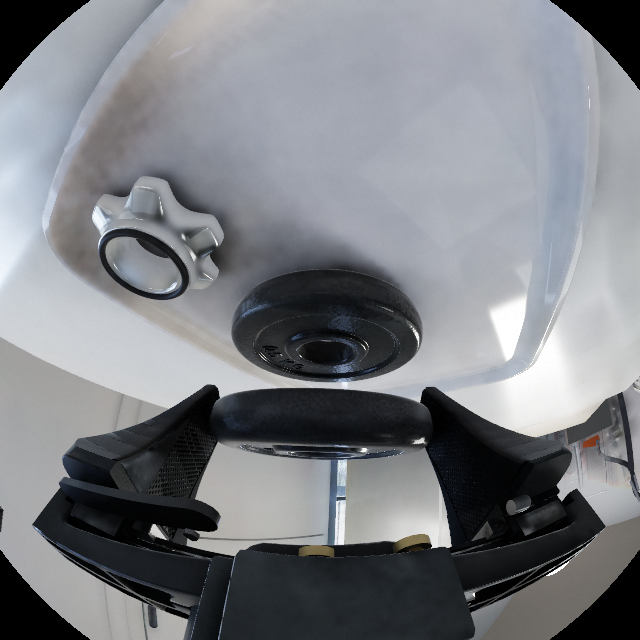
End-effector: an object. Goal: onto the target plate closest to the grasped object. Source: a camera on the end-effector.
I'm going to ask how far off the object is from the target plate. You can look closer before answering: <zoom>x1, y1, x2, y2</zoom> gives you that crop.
<zoom>120, 220, 490, 590</zoom>
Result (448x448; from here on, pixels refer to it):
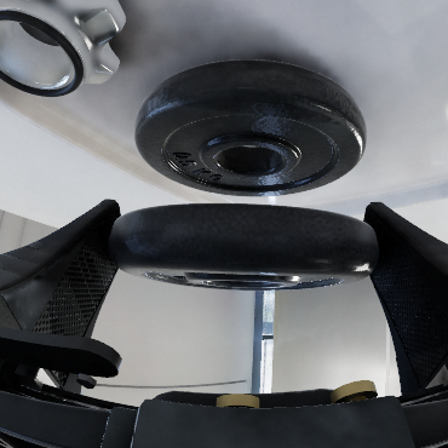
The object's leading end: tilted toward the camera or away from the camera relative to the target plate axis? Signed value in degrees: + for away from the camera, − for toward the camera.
1.5
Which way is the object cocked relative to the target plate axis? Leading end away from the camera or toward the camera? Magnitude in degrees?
1.5° away
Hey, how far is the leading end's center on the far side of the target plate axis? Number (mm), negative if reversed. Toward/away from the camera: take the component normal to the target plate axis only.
-0.3
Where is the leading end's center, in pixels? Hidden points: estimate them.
(243, 240)
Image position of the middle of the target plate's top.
(248, 163)
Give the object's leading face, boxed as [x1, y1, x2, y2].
[115, 200, 373, 259]
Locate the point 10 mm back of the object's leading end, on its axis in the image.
(242, 267)
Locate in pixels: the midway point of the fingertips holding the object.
(243, 227)
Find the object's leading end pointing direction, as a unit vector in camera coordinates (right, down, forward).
[0.04, -0.84, 0.54]
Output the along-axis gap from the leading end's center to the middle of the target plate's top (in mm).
31.0
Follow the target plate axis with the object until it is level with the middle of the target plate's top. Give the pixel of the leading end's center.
(247, 163)
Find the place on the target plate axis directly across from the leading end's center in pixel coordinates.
(245, 241)
